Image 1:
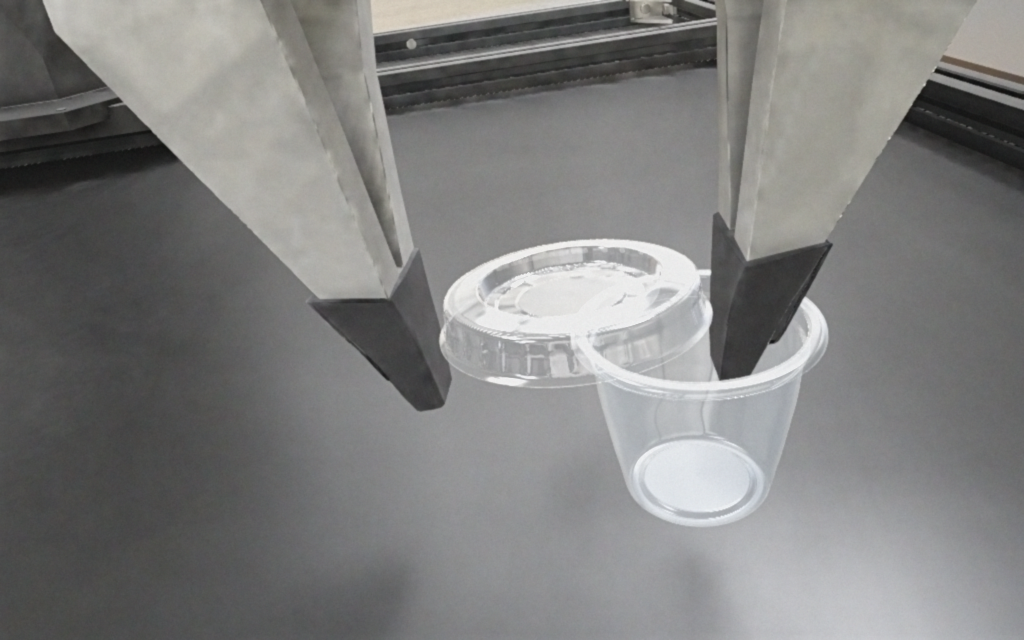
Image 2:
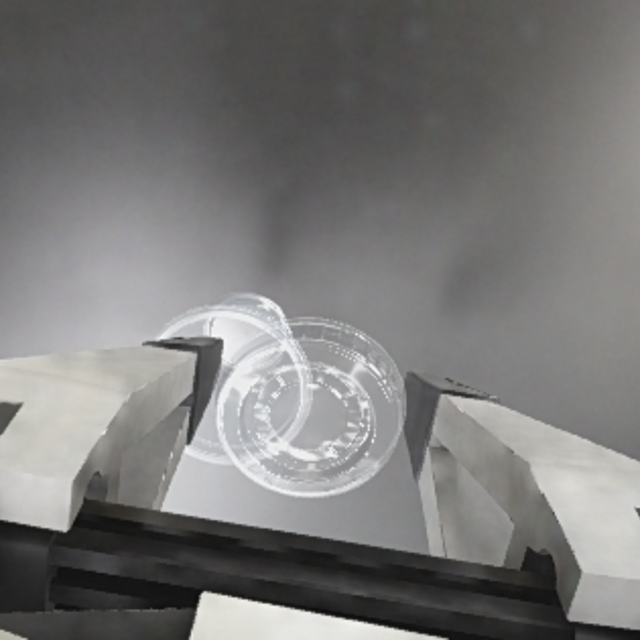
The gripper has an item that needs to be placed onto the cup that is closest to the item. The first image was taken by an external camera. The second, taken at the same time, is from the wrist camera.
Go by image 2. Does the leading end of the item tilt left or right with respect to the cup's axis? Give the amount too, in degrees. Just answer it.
Left, 2°
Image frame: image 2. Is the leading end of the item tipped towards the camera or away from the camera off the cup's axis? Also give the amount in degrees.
Towards, 4°
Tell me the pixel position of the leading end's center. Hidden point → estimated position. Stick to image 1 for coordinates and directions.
[573, 320]
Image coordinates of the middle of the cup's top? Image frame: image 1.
[694, 321]
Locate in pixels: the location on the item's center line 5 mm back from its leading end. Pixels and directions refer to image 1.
[570, 293]
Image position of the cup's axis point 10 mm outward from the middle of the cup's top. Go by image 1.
[693, 269]
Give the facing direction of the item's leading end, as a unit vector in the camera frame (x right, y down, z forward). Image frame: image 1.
[0.14, 0.91, 0.40]
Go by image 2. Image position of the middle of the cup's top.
[224, 389]
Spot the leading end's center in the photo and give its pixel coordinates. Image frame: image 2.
[308, 405]
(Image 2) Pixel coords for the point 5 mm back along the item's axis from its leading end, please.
[307, 417]
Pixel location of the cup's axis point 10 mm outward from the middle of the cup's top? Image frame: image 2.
[217, 409]
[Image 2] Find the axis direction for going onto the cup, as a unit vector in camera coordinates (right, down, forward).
[0.07, -0.27, 0.96]
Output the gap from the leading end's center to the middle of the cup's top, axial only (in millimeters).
2.8 mm
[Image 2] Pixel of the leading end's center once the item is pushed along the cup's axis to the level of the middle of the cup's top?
[308, 400]
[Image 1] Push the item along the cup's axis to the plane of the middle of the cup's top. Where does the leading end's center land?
[574, 334]
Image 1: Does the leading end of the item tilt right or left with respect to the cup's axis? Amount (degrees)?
Right, 2°
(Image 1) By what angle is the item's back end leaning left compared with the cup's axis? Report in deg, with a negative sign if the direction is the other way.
+2
